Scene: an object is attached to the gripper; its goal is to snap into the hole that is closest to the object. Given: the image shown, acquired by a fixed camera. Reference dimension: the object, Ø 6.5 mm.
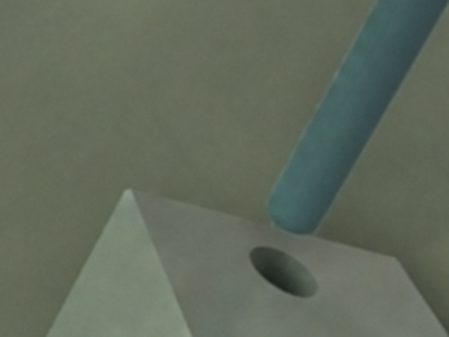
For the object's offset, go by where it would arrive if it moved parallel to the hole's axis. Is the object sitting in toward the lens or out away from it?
in
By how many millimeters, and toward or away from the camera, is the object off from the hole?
1 mm toward the camera.
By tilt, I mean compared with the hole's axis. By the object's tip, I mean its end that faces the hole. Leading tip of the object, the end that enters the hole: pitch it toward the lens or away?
Toward the lens
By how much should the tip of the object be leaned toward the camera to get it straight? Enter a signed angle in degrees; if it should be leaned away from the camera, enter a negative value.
4°
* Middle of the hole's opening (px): (284, 271)
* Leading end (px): (288, 222)
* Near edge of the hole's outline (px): (274, 286)
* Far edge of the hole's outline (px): (292, 257)
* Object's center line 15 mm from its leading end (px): (350, 112)
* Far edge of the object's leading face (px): (295, 211)
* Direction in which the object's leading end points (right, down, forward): [-0.44, 0.78, 0.45]
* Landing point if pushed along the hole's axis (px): (262, 263)
